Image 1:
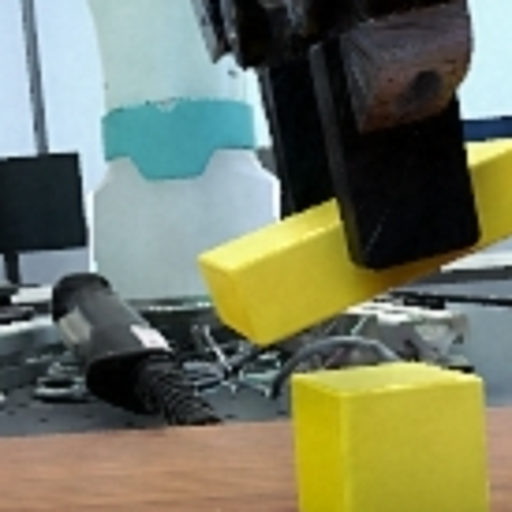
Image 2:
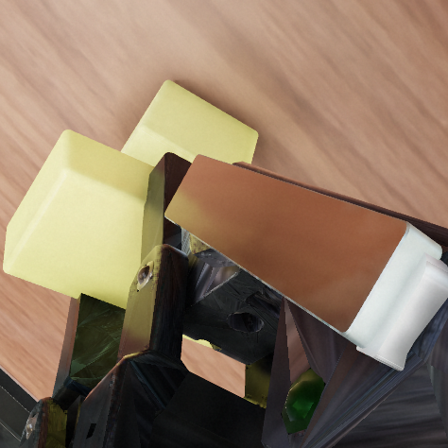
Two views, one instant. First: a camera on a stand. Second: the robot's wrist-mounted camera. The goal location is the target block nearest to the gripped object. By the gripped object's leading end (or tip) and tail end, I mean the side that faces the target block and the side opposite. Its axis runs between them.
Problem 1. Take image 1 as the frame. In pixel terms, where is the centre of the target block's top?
[381, 374]
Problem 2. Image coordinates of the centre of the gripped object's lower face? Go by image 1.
[384, 272]
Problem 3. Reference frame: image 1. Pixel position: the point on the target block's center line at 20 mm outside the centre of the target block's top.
[375, 272]
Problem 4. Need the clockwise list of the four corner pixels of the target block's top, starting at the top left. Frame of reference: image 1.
[286, 374], [417, 359], [488, 375], [337, 392]
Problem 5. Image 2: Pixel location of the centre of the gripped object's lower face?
[157, 228]
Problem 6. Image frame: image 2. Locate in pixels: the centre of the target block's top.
[164, 198]
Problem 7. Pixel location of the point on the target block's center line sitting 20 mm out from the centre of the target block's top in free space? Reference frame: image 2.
[145, 242]
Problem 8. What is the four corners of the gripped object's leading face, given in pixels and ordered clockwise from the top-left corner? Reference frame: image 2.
[65, 125], [306, 230], [233, 314], [5, 226]
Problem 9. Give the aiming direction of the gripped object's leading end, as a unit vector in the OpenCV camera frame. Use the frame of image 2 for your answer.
[-0.04, -0.58, 0.81]
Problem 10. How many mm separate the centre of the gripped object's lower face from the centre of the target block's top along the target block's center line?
20 mm
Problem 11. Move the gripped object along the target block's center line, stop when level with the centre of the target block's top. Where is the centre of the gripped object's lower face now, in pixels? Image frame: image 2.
[175, 184]
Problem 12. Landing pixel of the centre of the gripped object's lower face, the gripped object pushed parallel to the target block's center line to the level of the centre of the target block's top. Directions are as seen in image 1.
[390, 378]
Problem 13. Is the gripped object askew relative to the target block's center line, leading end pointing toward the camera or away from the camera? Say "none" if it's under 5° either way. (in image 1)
Away
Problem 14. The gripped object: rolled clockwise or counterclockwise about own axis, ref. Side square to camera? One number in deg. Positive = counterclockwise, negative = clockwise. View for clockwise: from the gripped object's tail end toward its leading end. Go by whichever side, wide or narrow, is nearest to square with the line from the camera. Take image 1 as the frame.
20
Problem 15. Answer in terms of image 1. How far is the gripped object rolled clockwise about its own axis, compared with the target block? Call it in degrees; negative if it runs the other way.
2
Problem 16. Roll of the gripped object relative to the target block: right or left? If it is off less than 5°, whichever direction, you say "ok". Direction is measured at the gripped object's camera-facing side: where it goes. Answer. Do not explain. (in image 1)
ok
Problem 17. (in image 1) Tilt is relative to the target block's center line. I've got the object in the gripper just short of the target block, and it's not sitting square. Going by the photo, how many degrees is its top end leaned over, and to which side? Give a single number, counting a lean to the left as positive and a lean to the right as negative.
15°
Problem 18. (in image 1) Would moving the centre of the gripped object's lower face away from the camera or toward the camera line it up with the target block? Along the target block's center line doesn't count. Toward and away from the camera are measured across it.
Away
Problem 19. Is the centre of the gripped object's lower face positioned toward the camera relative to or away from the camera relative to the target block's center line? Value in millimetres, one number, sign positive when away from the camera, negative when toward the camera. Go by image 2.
-5
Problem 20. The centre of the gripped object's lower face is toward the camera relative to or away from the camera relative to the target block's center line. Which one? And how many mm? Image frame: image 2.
5 mm toward
